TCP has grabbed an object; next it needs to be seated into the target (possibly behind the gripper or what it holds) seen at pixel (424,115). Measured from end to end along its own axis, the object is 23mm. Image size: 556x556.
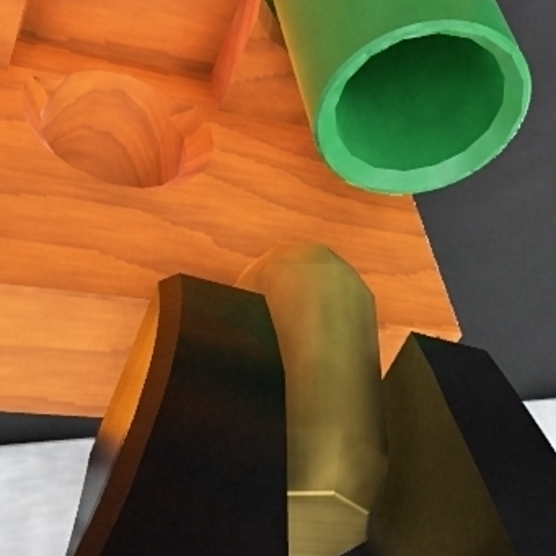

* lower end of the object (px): [299, 279]
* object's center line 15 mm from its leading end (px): [303, 431]
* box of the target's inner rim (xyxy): [330, 37, 516, 184]
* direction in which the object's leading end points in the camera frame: [-0.05, -0.71, 0.70]
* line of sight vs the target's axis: 44°
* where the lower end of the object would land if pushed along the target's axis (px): [279, 199]
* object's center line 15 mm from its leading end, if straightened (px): [340, 438]

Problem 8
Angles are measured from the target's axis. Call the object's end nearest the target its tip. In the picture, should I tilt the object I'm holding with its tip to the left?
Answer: Yes

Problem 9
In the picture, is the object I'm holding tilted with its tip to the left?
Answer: No

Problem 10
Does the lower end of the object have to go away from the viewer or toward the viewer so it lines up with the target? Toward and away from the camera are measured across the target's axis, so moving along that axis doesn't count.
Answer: toward

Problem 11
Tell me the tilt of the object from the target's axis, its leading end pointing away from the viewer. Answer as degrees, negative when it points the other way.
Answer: 7

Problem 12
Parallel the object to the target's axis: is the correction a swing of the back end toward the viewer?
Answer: no
